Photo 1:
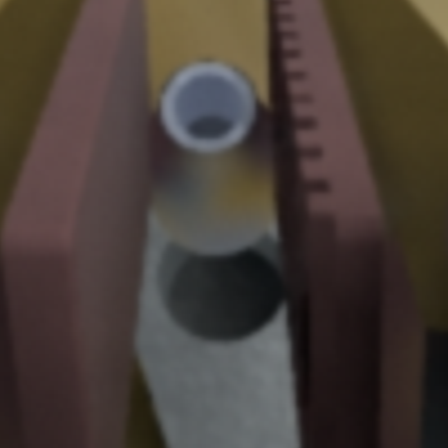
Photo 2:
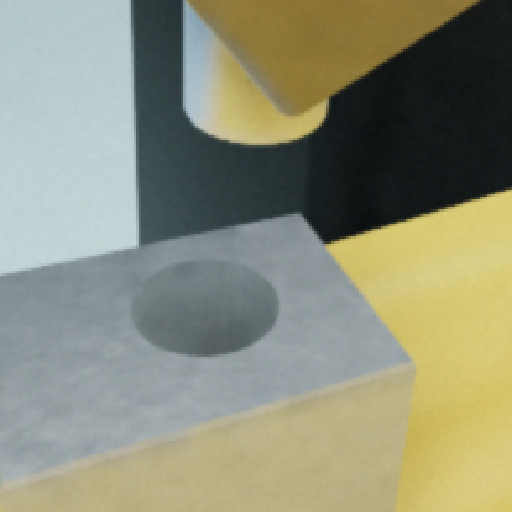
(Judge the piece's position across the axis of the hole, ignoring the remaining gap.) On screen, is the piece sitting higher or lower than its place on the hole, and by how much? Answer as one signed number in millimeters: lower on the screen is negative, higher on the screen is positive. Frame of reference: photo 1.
+4 mm
